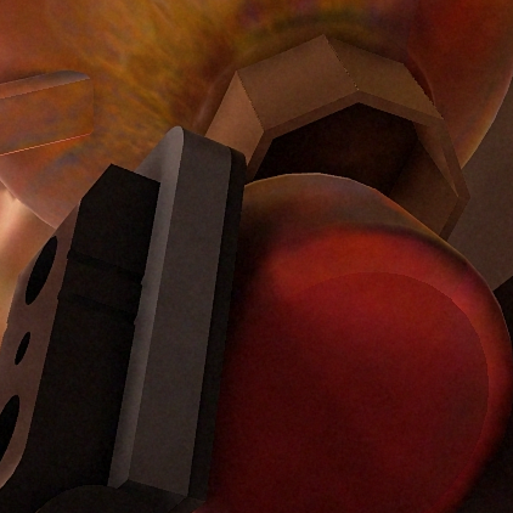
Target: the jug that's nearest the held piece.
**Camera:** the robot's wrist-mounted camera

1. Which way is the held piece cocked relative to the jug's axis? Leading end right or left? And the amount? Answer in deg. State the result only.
Left, 8.5 deg
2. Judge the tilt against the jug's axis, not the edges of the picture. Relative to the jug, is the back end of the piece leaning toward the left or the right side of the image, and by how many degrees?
Toward the right side, 8.5 degrees
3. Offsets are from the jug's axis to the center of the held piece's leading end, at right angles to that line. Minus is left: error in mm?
-11.8 mm
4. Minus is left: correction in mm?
11.8 mm
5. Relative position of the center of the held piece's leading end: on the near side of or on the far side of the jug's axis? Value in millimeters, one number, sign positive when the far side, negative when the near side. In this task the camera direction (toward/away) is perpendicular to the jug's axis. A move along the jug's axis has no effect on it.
2.4
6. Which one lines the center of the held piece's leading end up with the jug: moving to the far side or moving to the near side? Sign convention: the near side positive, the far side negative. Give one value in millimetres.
2.4
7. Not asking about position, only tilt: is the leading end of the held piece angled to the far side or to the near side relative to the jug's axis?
Far side
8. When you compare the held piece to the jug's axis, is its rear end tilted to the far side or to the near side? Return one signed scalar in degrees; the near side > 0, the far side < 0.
9.8
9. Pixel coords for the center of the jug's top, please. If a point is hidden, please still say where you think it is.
(350, 207)
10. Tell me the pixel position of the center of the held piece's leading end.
(289, 328)
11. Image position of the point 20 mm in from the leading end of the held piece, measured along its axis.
(350, 404)
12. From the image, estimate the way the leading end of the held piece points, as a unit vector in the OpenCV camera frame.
[-0.40, -0.19, 0.90]
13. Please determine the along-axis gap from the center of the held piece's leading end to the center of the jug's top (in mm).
12.9 mm
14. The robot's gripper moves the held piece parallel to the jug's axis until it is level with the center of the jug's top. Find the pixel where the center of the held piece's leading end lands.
(265, 266)
